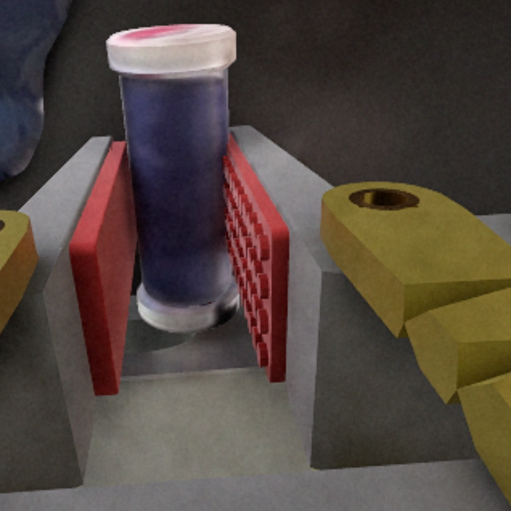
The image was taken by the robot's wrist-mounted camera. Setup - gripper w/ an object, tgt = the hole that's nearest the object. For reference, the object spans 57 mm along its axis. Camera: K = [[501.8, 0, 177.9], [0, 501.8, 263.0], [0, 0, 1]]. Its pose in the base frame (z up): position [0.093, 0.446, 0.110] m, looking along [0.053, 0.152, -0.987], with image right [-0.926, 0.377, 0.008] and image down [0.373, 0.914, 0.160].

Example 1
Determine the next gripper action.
Swing the object's rear end 23° to the far side, pivoting on its leading end. Shift the object 13 mm left and 4 mm to the near side. Then slide it straight in.

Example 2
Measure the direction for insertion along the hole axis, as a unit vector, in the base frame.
[0.32, 0.95, 0.00]

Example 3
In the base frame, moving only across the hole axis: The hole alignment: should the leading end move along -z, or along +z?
+z

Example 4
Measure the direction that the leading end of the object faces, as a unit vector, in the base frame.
[0.29, 0.88, -0.38]

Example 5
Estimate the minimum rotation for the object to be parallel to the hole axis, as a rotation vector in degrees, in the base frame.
[21, -7, -1]

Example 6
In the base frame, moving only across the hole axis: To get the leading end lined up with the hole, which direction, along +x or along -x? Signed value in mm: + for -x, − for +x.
-12
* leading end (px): (188, 306)
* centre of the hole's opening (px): (133, 334)
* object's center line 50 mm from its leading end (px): (174, 80)
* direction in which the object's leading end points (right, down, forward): [0.06, 0.85, 0.53]
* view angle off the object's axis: 53°
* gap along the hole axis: 4 mm
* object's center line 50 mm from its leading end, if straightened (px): (176, 79)
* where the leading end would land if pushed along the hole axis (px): (189, 325)
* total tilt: 23°
